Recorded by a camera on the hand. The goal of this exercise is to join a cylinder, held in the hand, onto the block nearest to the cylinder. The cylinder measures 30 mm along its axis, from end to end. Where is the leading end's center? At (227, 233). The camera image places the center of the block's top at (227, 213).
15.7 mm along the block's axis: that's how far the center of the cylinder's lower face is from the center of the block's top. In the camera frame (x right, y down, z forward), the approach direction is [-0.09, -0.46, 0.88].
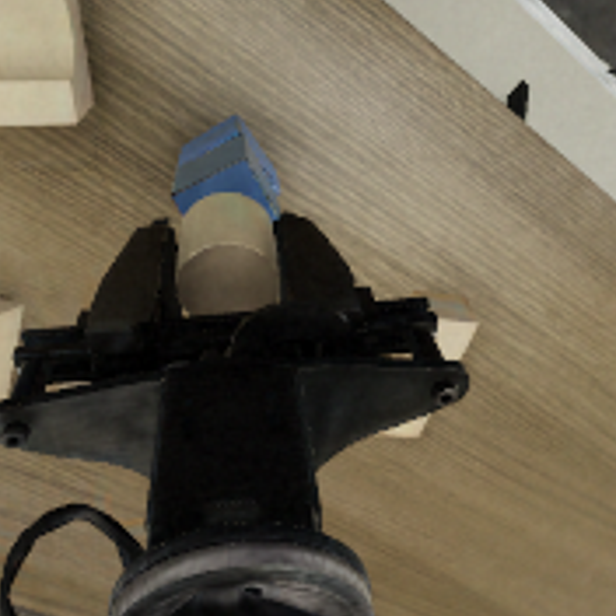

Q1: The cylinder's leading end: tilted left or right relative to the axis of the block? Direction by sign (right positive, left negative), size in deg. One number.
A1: 0
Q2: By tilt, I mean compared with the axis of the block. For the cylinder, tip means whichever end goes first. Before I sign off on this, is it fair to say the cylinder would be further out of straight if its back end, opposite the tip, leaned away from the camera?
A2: Yes
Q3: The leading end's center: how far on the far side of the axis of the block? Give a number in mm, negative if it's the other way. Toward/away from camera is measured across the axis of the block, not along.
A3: 0
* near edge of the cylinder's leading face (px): (226, 191)
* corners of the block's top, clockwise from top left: (166, 196), (246, 155), (285, 228), (210, 265)
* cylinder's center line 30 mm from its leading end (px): (228, 288)
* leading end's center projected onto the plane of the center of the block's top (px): (226, 214)
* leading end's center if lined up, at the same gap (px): (228, 232)
